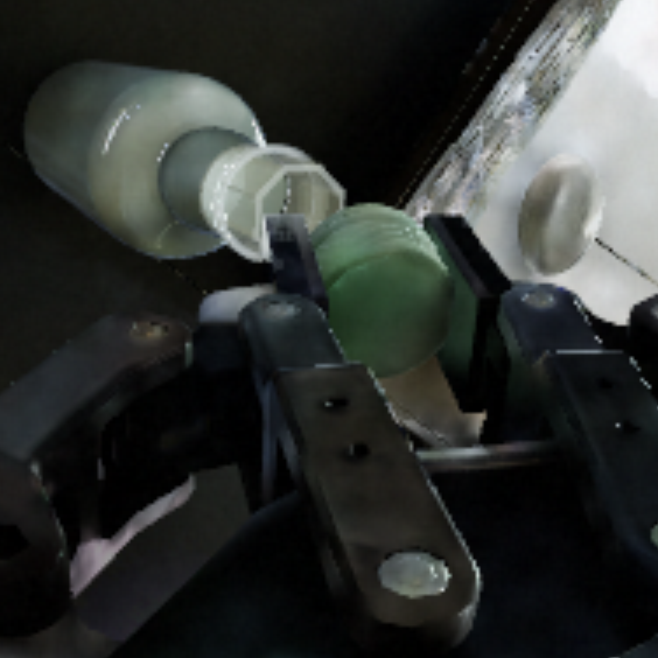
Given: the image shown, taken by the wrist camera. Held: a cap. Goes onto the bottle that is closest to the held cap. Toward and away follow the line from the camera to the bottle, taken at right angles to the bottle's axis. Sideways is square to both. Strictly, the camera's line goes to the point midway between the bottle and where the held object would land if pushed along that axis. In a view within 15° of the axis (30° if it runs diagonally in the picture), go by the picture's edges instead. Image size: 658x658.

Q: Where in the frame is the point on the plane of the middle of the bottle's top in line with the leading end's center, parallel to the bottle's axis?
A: [331, 252]
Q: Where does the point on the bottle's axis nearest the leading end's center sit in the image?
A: [332, 227]
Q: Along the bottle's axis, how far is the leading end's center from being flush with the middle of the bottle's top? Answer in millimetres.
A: 12 mm
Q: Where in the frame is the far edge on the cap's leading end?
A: [418, 293]
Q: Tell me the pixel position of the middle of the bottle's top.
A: [300, 214]
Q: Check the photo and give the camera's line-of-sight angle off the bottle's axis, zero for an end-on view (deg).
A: 30°
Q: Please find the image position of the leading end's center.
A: [364, 266]
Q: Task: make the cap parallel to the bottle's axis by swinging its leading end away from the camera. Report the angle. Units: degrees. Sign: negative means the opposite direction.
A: -14
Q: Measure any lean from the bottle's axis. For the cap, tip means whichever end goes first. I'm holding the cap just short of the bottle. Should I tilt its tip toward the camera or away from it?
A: Toward the camera.
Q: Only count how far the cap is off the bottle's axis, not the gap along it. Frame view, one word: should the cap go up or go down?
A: up
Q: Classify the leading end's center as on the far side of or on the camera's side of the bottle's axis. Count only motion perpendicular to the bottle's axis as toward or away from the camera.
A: Far side
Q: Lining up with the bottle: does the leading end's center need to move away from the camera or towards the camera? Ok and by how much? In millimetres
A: Towards, 10 mm
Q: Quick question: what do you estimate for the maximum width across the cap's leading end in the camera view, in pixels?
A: 136 px
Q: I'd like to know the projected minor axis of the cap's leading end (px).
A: 118 px
